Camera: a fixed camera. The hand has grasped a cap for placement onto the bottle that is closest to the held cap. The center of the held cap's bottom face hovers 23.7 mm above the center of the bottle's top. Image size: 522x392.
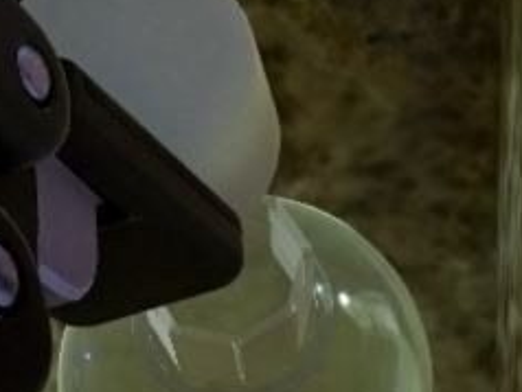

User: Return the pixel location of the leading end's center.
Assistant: (155, 149)
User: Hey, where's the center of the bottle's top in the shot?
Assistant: (223, 263)
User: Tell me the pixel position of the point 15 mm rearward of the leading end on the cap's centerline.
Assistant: (122, 79)
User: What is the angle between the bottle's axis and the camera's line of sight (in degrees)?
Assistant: 24°
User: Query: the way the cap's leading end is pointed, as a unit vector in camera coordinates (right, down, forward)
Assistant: [0.19, 0.39, 0.90]
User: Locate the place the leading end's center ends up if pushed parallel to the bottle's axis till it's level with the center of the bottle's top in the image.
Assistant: (177, 237)
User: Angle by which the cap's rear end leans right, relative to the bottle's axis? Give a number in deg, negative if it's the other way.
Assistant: -5
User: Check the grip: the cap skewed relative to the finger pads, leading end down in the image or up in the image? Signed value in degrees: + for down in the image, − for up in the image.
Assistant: -1
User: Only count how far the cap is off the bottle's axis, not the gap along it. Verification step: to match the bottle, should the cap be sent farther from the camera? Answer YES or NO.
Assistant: NO
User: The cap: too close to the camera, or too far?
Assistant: Too far
